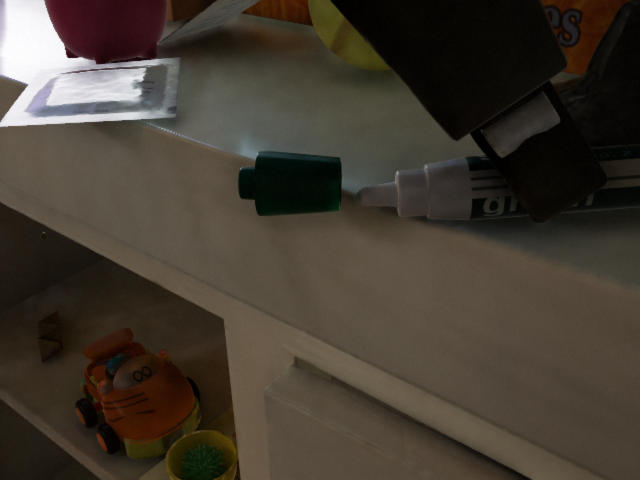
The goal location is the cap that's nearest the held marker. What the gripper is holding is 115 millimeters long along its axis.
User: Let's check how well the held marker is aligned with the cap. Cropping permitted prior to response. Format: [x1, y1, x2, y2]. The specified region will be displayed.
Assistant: [320, 120, 500, 300]
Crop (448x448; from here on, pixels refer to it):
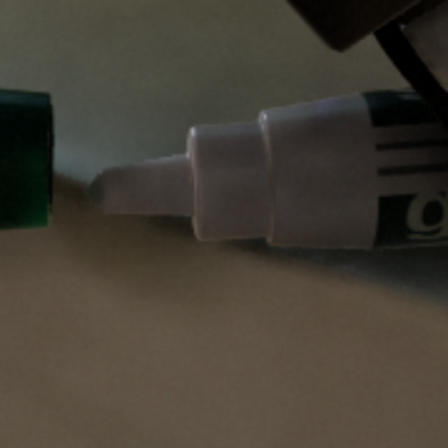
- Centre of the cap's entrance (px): (50, 160)
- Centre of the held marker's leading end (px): (84, 192)
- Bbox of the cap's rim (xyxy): [47, 101, 53, 218]
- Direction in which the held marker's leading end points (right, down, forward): [-1.00, 0.07, 0.05]

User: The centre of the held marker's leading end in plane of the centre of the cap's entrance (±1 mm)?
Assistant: No
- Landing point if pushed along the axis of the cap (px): (49, 191)

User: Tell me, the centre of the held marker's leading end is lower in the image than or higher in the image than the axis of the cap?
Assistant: Lower

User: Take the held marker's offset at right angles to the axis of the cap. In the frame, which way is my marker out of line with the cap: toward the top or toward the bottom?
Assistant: bottom

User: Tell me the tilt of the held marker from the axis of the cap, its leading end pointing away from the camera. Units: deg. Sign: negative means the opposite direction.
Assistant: -2

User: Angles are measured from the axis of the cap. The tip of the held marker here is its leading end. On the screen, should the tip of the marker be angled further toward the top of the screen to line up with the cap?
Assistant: Yes

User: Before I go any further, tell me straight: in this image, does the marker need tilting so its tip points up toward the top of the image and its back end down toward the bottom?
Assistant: Yes

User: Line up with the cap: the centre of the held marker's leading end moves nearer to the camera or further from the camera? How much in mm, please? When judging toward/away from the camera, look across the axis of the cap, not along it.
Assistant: Hard to tell from this view: probably between 9.0 mm nearer and 16.0 mm further. A closer look or another angle would help.
